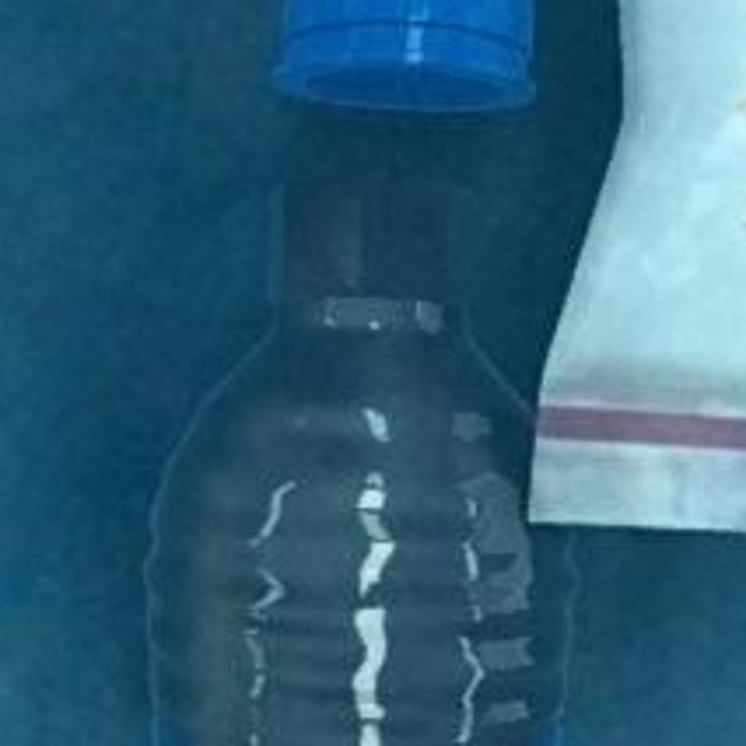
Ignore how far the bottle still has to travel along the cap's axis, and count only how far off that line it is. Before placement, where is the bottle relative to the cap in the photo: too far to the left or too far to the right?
It's too far to the left.

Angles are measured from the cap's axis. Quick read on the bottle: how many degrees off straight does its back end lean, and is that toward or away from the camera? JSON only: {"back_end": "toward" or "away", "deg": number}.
{"back_end": "toward", "deg": 6.8}

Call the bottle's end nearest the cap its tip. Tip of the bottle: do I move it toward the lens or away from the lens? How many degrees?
Toward the lens, 6.8°
